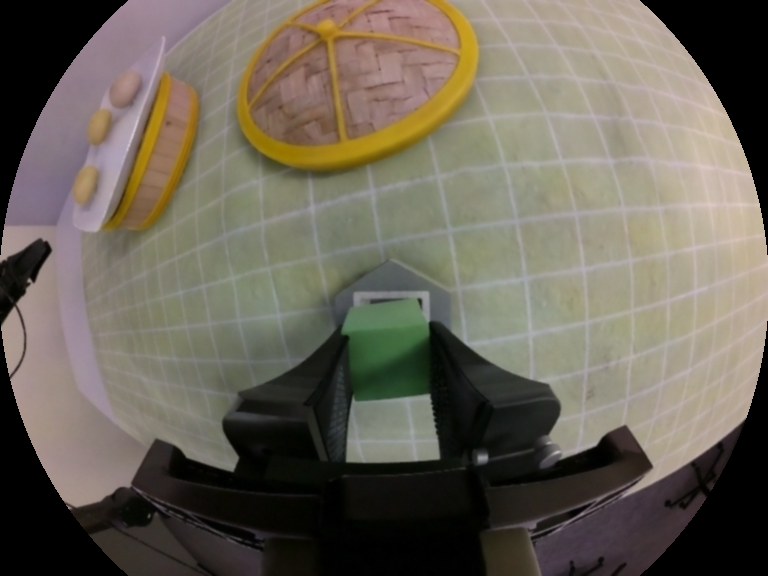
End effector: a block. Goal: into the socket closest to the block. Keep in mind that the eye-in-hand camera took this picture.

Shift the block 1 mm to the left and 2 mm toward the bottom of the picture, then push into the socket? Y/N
No. Swing the block's rear end 14° to the left and 7° toward the top of the picture, pivoting on its leading end. Twist it 5° clockwise, as seen from its rear end. Then make that move, and push it straight in.
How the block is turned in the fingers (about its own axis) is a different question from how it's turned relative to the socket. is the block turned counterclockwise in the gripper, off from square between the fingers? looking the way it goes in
yes
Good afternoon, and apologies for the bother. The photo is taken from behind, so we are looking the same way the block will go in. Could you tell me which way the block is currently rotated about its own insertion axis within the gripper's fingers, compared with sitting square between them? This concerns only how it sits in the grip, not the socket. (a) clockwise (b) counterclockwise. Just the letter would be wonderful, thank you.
b
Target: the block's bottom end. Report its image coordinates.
[387, 332]
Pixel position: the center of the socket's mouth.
[391, 328]
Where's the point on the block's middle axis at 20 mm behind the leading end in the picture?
[388, 349]
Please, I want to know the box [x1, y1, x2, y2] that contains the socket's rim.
[359, 297, 423, 358]
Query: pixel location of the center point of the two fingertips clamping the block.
[387, 339]
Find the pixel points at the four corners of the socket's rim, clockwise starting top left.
[359, 298], [422, 297], [423, 358], [362, 356]
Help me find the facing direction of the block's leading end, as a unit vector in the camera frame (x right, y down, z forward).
[-0.02, -0.23, 0.97]
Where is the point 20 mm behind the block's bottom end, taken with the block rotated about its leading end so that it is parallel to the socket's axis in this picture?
[377, 344]
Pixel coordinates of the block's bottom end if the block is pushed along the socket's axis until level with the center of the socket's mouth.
[393, 325]
